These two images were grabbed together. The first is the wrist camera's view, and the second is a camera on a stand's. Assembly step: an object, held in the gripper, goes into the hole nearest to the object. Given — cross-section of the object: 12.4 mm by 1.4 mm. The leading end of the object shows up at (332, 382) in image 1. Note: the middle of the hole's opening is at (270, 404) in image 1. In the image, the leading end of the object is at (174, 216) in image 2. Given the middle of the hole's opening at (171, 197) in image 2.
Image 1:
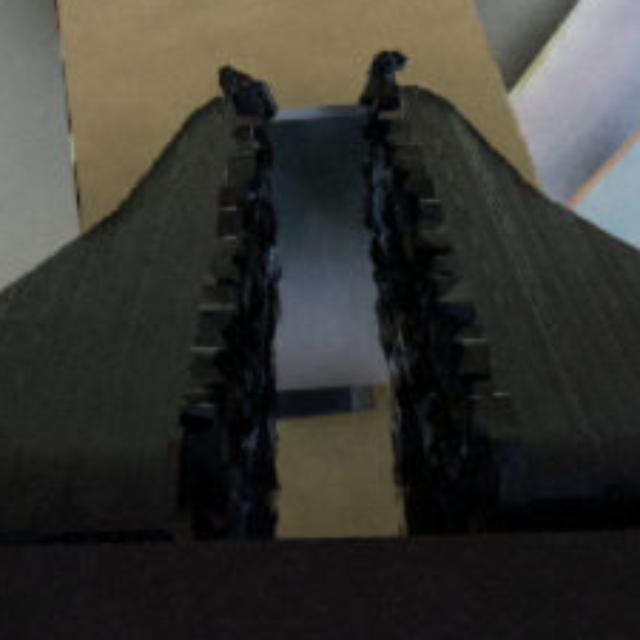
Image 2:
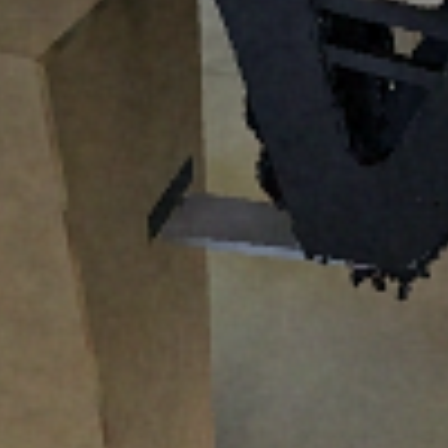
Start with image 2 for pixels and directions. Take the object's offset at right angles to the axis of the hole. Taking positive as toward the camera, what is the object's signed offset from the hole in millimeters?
+4.8 mm
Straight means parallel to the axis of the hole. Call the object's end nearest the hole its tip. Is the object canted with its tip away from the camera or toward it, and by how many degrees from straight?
Tip away from the camera, 3.2°
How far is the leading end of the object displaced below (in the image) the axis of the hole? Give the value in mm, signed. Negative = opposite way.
2.3
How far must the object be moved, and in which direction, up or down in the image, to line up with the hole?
2.3 mm up
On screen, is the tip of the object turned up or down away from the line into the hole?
down
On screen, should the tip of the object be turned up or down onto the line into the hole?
up
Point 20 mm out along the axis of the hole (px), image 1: (257, 219)
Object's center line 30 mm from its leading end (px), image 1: (320, 122)
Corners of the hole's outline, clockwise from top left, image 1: (183, 400), (351, 380), (358, 408), (187, 428)
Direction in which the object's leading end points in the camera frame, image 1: [0.10, 0.76, 0.64]
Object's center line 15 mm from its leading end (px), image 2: (282, 230)
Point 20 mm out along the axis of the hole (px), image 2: (310, 231)
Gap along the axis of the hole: 2.4 mm
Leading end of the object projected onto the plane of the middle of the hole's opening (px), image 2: (157, 212)
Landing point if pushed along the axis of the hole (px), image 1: (333, 403)
